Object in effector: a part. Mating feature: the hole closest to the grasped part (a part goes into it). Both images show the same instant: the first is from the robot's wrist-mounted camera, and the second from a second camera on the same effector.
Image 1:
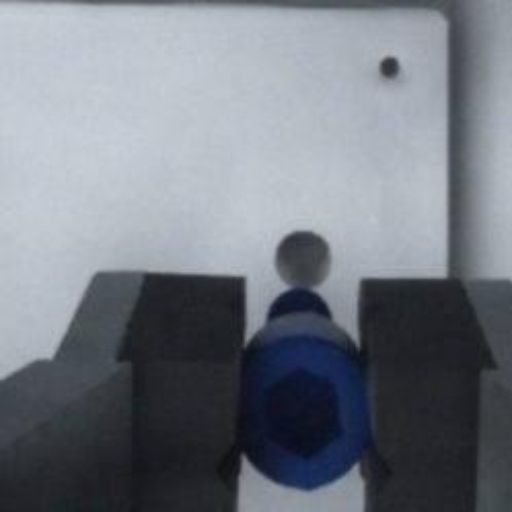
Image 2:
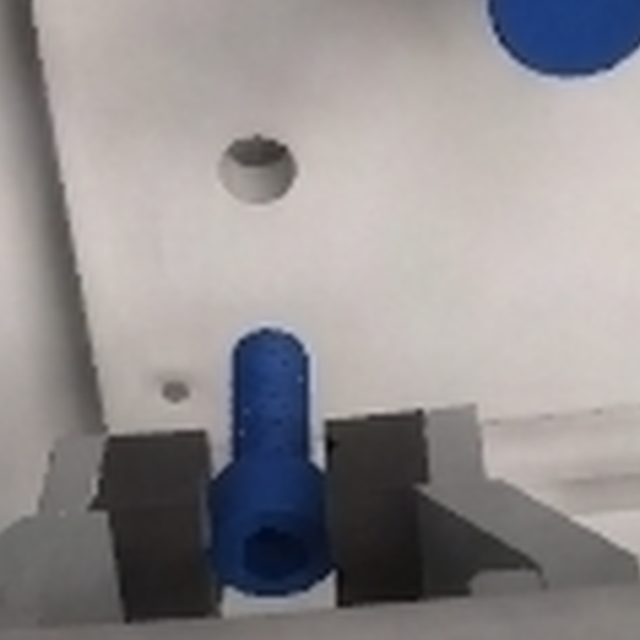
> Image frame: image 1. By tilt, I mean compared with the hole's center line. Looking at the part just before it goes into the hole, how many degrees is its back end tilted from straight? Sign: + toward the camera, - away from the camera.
+7°

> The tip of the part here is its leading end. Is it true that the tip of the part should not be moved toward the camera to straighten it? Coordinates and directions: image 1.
No

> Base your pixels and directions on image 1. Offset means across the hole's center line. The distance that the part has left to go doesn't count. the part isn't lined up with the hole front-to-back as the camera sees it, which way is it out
forward, toward the camera

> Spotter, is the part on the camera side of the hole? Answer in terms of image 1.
Yes

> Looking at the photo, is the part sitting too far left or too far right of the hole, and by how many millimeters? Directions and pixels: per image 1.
Too far left, 1 mm
